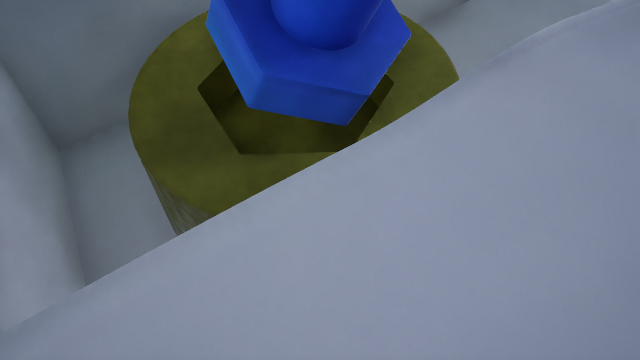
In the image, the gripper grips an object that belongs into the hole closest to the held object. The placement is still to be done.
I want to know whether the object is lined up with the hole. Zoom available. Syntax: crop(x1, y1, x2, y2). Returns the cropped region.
crop(120, 0, 480, 360)
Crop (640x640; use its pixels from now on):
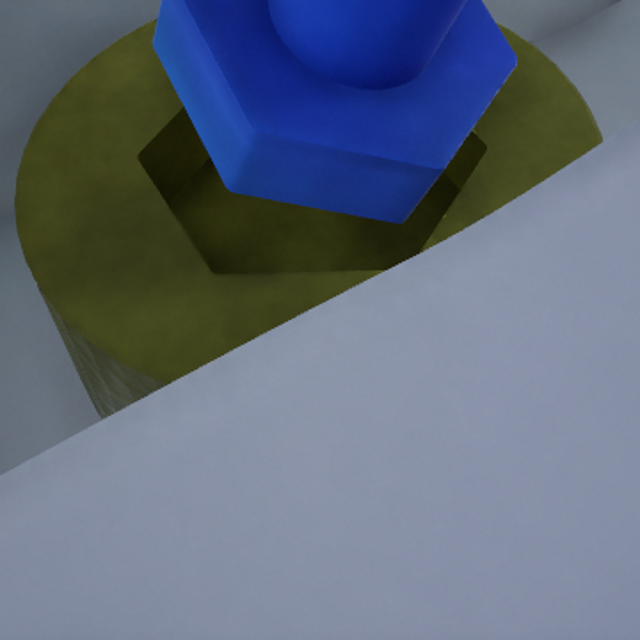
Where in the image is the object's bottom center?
[321, 84]
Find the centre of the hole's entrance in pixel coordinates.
[312, 151]
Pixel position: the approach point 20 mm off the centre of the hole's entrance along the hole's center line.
[304, 44]
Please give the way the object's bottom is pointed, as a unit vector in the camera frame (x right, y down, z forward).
[-0.32, 0.39, 0.86]
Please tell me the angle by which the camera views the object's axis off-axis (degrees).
41
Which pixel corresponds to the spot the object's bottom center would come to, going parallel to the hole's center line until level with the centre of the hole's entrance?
[325, 145]
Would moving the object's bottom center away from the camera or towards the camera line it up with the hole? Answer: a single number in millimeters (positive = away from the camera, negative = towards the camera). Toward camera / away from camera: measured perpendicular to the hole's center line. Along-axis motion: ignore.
-1.3
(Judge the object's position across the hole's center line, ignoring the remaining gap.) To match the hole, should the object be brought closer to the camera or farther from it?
Closer
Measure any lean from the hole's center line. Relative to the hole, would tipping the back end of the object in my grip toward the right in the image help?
No
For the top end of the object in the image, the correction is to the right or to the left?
left
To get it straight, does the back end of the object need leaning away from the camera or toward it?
Away from the camera
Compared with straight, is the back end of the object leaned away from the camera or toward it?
Toward the camera
